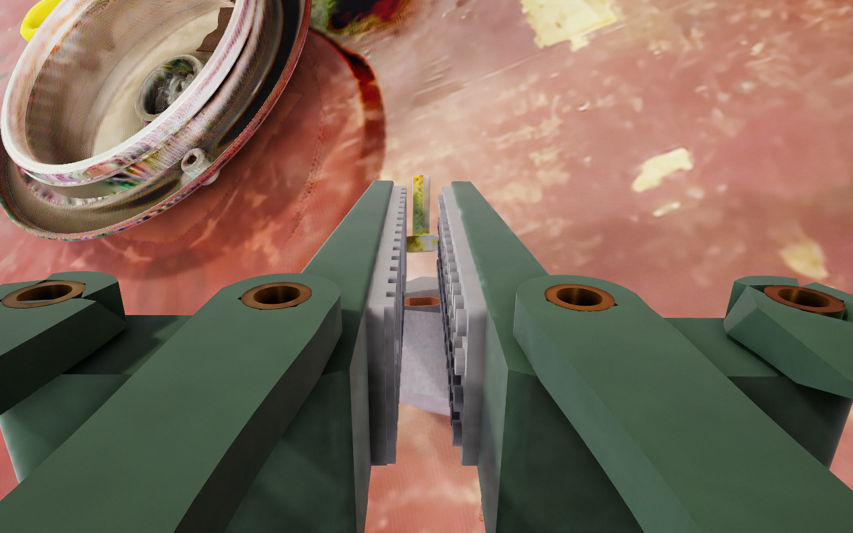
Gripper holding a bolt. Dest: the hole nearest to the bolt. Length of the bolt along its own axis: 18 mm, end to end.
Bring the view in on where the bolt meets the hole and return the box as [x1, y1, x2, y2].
[350, 140, 530, 320]
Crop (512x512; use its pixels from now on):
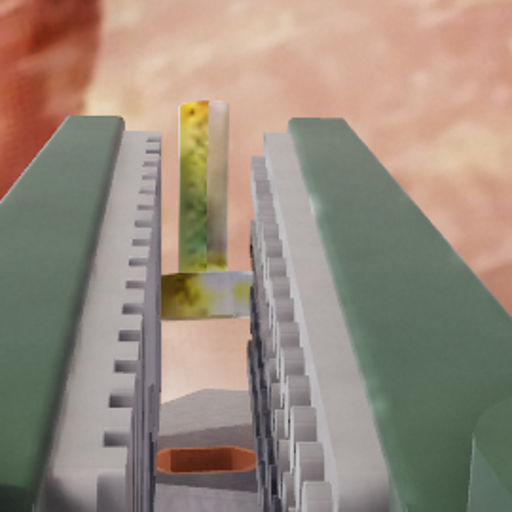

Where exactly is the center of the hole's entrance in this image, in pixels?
(204, 459)

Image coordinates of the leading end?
(203, 320)

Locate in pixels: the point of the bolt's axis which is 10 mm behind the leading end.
(198, 197)

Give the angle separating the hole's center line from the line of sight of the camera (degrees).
78

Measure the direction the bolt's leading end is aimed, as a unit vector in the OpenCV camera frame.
[0.04, 1.00, 0.03]

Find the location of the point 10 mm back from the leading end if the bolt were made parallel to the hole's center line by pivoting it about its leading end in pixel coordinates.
(198, 197)

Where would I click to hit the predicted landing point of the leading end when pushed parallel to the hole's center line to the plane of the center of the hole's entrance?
(208, 457)

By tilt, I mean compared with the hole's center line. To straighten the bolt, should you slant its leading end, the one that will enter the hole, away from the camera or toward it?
away

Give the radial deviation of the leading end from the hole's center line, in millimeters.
0.7
